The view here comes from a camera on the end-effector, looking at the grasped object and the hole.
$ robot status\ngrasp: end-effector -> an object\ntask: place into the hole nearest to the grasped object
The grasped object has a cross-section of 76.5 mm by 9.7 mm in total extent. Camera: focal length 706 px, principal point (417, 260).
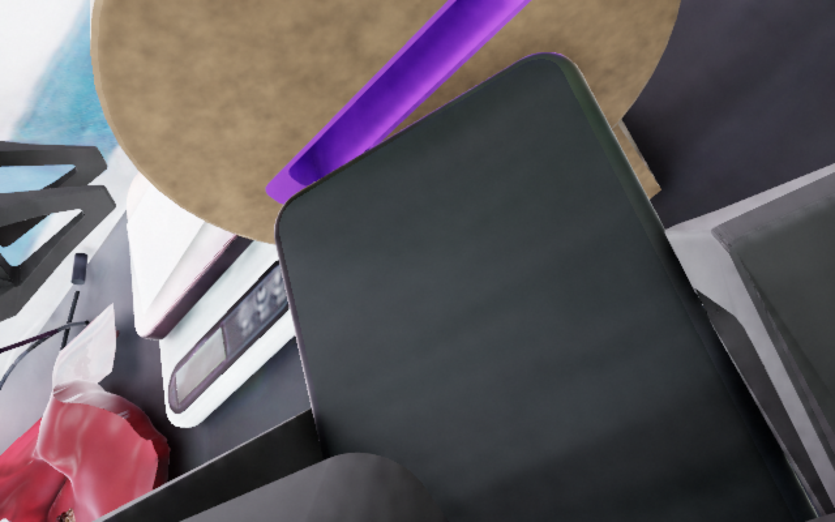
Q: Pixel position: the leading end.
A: (408, 135)
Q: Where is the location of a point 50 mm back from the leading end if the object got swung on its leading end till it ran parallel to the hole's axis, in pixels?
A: (474, 330)
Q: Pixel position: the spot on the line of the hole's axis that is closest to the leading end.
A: (421, 120)
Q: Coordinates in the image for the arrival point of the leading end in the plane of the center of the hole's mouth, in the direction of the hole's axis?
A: (395, 96)
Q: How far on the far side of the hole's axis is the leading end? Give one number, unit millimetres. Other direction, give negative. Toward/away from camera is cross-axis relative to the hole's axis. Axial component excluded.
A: 3.0
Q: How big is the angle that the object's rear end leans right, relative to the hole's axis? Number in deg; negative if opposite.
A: 1
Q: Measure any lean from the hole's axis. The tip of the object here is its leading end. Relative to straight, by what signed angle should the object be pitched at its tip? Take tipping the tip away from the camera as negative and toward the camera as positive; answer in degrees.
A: -5°
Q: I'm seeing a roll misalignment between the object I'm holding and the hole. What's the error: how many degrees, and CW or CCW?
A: 15° CW
